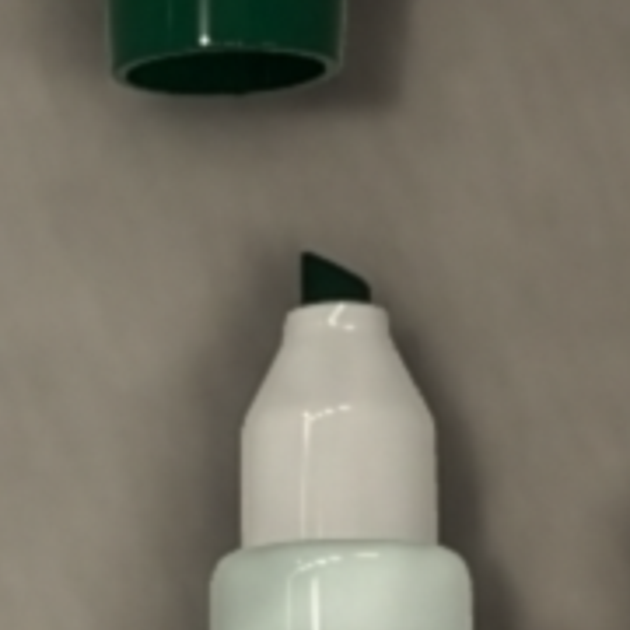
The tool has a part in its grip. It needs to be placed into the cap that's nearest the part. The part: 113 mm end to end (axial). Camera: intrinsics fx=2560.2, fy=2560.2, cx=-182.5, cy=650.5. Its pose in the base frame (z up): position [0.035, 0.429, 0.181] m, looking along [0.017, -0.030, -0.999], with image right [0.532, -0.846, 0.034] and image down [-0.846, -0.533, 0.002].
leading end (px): [321, 250]
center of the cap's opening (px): [225, 73]
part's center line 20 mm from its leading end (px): [324, 534]
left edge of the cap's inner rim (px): [124, 77]
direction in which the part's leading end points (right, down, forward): [0.01, -0.99, 0.13]
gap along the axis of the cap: 11.2 mm
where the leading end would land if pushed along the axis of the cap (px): [320, 88]
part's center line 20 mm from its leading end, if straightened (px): [322, 538]

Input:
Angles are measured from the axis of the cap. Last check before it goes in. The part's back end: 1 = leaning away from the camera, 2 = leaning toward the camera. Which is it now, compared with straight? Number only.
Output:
2

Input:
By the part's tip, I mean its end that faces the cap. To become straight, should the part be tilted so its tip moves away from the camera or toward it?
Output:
It should be tilted so its tip moves toward the camera.

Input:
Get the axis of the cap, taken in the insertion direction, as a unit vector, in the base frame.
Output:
[0.84, 0.54, 0.00]

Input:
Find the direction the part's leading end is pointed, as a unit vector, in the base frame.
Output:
[0.85, 0.51, -0.13]

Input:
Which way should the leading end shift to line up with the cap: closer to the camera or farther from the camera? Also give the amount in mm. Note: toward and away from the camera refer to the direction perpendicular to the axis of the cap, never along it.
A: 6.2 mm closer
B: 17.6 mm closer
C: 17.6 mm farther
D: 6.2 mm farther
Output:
A

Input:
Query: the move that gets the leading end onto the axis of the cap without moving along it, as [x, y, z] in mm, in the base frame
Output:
[-4.1, 6.4, 4.7]
